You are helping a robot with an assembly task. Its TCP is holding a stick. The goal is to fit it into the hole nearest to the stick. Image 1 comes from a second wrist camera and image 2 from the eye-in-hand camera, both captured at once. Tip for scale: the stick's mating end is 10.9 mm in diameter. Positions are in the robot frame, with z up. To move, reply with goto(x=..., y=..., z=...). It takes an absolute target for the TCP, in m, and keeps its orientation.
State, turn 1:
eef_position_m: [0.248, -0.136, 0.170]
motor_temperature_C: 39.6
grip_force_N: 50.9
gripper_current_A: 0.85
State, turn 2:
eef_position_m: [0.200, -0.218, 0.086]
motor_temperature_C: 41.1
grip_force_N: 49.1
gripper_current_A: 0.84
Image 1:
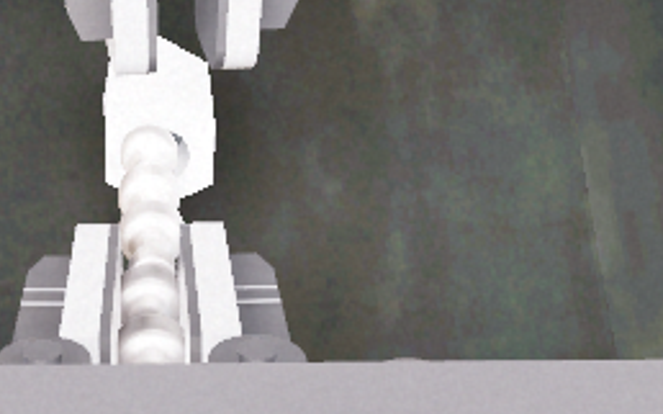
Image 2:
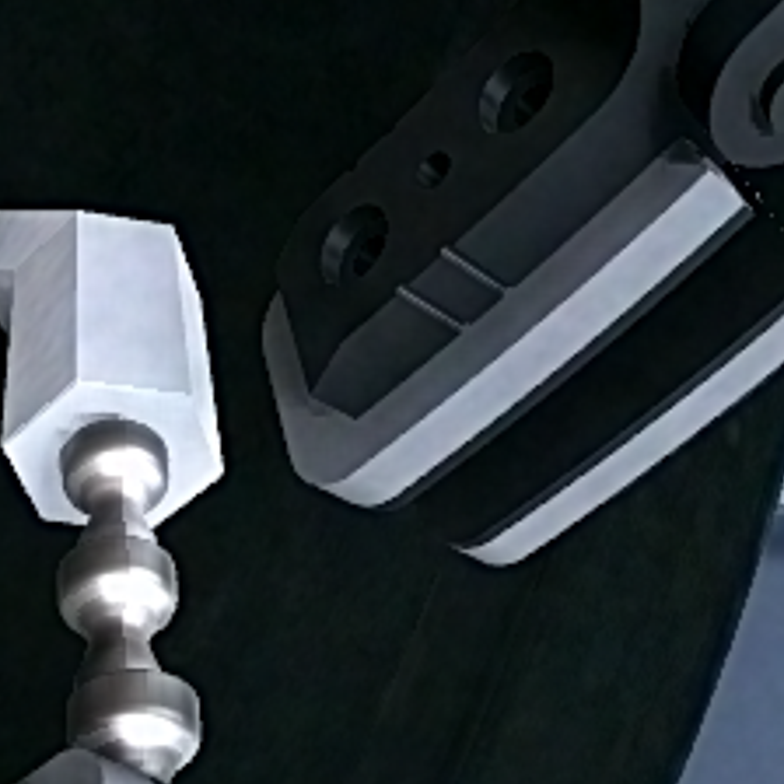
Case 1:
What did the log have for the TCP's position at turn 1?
[0.248, -0.136, 0.170]
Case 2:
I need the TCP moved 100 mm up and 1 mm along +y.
goto(x=0.200, y=-0.217, z=0.186)
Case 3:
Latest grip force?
49.1 N
